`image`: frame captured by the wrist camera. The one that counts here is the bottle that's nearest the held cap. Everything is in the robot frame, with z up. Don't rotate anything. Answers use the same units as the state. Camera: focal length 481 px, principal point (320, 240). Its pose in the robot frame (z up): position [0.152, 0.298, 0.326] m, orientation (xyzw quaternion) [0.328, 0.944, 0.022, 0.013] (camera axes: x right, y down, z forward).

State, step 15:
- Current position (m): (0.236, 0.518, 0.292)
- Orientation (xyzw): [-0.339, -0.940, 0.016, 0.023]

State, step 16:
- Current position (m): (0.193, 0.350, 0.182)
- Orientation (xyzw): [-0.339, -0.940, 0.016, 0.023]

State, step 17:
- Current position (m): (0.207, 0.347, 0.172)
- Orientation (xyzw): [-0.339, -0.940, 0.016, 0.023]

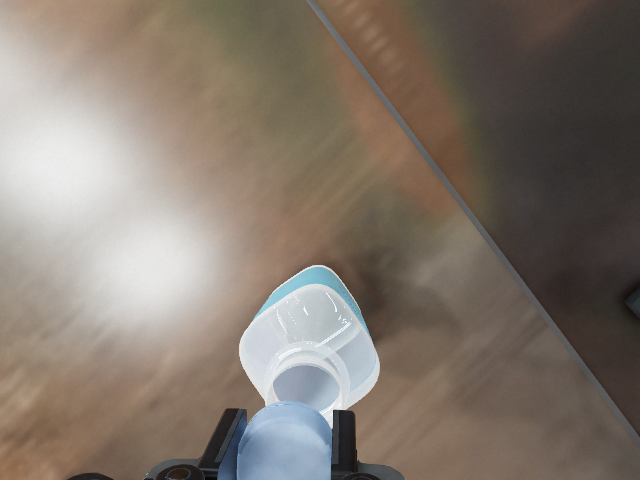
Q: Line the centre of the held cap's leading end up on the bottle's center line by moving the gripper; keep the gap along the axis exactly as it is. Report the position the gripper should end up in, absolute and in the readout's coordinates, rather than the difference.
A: (0.194, 0.339, 0.172)

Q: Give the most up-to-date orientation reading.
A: [-0.339, -0.940, 0.016, 0.023]

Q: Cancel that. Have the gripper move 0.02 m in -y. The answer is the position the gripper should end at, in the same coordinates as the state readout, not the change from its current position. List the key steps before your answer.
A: Now at (0.207, 0.347, 0.172)
Move by (0.000, -0.020, 0.000)
x: 0.207 + 0.000 = 0.207
y: 0.347 - 0.020 = 0.327
z: 0.172 + 0.000 = 0.172
=> (0.207, 0.327, 0.172)
